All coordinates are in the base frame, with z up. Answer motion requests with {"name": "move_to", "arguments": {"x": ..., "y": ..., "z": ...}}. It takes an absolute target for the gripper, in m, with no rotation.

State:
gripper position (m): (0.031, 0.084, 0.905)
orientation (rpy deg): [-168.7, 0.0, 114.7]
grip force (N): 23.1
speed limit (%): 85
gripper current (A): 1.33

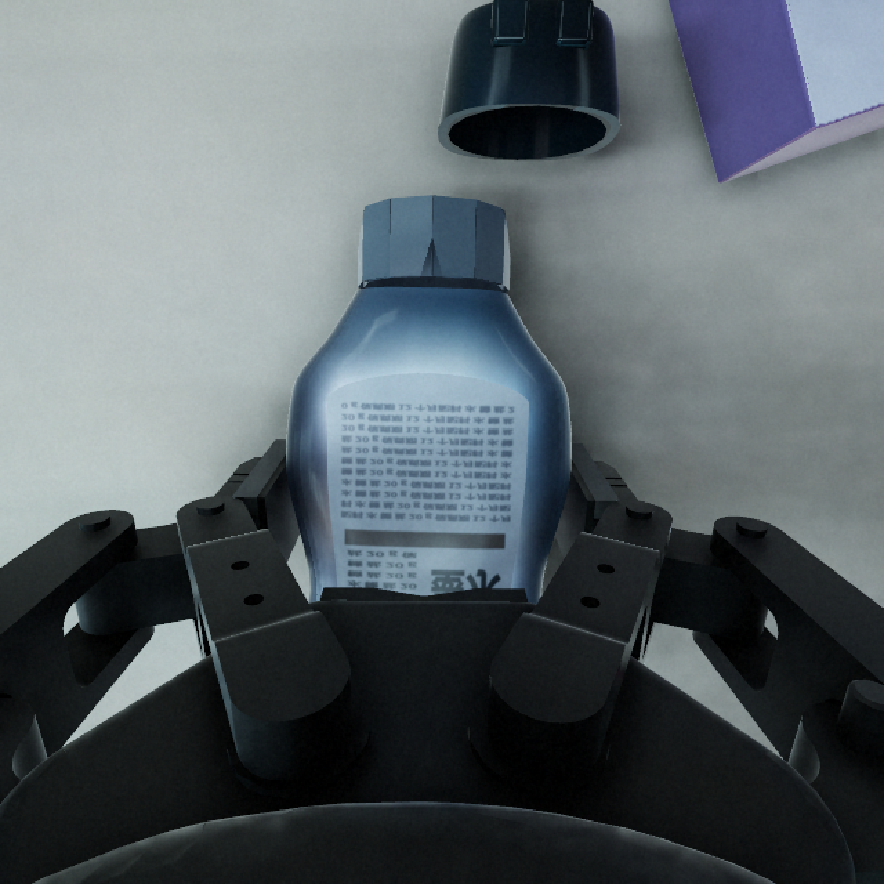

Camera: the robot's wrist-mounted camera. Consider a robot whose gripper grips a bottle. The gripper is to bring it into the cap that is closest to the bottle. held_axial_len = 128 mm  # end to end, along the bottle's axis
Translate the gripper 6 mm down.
{"name": "move_to", "arguments": {"x": 0.031, "y": 0.084, "z": 0.899}}
